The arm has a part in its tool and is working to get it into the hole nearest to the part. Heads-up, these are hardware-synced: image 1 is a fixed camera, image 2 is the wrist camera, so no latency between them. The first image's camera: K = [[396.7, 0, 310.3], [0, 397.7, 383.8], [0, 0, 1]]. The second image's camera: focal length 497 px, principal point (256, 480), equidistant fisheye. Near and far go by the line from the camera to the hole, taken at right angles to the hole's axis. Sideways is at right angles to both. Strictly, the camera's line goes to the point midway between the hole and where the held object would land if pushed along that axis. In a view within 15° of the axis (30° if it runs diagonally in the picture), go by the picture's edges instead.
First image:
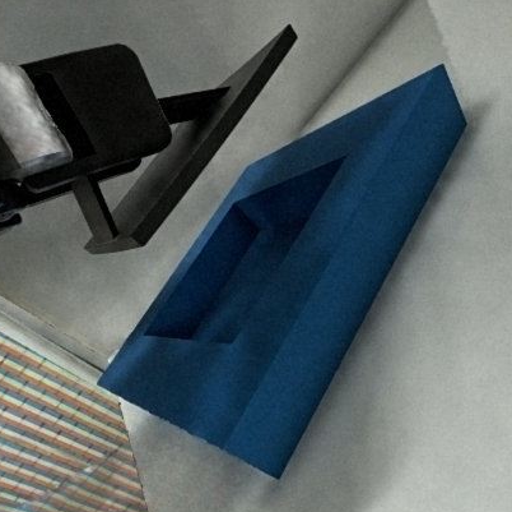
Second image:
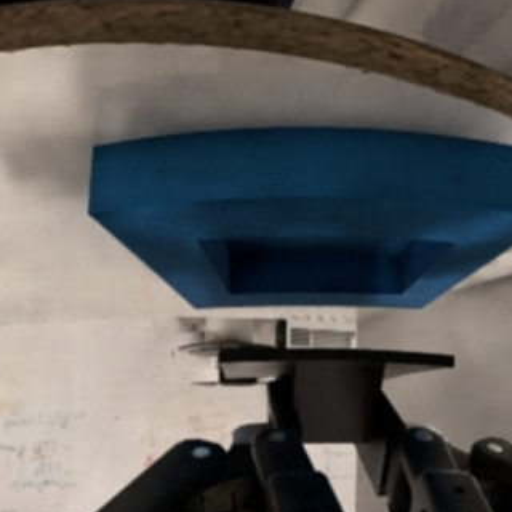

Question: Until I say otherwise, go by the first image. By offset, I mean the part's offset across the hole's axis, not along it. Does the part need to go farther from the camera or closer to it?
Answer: Closer to the camera, by 4.4 mm.
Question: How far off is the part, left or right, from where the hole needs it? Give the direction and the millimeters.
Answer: 8.2 mm right
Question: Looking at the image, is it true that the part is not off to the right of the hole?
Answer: No
